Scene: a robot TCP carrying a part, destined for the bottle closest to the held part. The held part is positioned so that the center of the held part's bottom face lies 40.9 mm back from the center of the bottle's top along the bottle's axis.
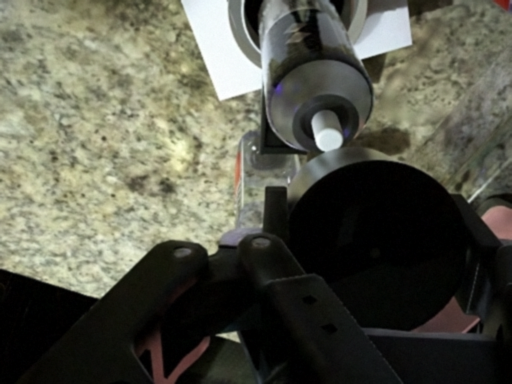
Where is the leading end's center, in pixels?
[351, 216]
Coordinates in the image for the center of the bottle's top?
[330, 141]
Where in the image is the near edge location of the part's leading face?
[329, 150]
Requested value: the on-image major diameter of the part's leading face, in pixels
142 px
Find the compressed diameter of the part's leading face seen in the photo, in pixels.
136 px
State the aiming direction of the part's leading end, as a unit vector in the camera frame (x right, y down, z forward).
[0.04, -0.17, 0.99]
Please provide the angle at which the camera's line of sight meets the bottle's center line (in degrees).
33°
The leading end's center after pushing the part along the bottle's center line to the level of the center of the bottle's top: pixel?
[334, 156]
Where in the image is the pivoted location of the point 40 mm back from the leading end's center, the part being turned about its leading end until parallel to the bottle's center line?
[374, 301]
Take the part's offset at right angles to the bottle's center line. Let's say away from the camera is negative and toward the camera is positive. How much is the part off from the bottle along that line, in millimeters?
-7.9 mm
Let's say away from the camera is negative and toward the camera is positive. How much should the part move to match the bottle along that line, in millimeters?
+7.9 mm
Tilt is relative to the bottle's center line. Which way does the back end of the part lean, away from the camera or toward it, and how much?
Toward the camera, 27 degrees.
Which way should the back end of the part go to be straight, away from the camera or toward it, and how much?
Away from the camera, 27 degrees.
